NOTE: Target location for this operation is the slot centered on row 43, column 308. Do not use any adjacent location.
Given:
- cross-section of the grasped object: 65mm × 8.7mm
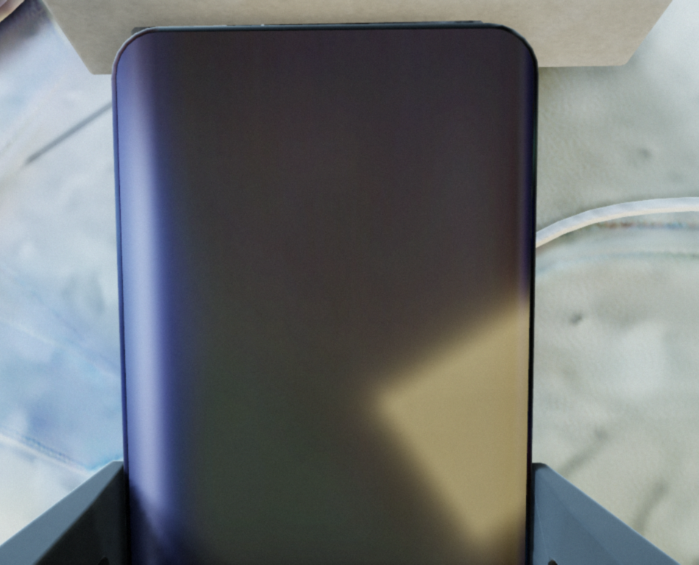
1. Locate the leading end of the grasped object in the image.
[324, 28]
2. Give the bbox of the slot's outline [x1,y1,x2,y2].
[126, 20, 489, 63]
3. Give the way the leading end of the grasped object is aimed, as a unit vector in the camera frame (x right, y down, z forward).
[-0.01, -1.00, -0.08]
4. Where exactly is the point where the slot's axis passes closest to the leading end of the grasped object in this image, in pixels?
[307, 108]
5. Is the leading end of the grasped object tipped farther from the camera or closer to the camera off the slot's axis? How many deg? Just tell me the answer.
19° closer
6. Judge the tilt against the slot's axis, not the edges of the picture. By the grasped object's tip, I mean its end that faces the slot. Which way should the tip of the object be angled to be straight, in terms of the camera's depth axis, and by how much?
Away from the camera, 19°
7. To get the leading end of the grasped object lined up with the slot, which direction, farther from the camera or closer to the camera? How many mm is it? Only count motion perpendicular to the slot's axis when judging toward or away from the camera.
23.7 mm farther
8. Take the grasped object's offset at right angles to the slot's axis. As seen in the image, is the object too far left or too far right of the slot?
Too far right
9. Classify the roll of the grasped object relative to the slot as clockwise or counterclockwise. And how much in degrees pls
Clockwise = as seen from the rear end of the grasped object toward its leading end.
1° clockwise
